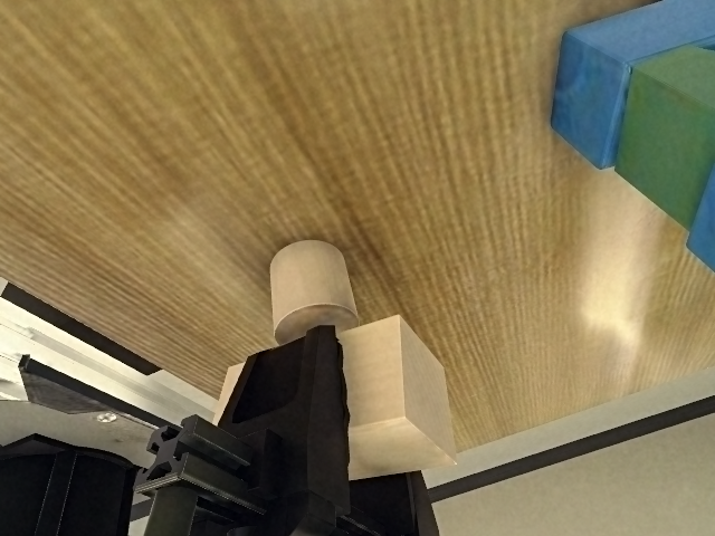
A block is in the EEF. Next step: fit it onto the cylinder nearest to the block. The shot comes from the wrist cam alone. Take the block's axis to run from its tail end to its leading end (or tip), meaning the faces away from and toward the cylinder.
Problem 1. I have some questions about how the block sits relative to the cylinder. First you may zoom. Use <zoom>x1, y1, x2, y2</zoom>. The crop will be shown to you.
<zoom>170, 200, 490, 520</zoom>
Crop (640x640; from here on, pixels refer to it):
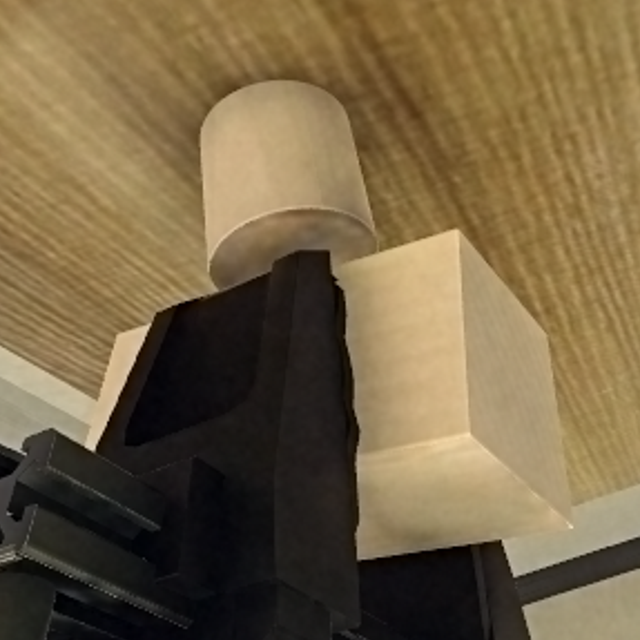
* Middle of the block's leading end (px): (327, 333)
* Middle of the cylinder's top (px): (295, 263)
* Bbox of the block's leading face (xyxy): [116, 224, 547, 411]
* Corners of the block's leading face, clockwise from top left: (116, 332), (463, 224), (547, 333), (228, 411)
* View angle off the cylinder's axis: 55 degrees
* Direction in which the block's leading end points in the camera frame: [0.05, -0.71, 0.71]
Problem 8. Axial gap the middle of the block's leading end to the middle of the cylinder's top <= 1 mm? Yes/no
No
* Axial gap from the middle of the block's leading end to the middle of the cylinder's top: 14.0 mm
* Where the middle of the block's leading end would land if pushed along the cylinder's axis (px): (314, 260)
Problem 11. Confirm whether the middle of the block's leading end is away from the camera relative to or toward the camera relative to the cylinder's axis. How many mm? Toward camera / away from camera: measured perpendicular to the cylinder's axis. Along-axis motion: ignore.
Away, 0.1 mm
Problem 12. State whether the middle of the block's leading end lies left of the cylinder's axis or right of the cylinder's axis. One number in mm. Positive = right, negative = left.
+3.3
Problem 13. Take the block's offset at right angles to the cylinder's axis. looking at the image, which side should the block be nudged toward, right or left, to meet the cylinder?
left
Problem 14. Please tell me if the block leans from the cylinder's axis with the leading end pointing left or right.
Right
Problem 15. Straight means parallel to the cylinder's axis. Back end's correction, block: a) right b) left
a
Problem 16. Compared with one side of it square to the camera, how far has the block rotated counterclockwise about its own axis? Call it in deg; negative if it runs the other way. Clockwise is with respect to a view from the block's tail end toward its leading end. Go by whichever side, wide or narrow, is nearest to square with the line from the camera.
+36
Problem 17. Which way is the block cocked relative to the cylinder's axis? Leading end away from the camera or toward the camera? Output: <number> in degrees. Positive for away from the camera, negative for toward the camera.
+2
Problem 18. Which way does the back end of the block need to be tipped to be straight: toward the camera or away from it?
The back end needs to be tipped away from the camera.
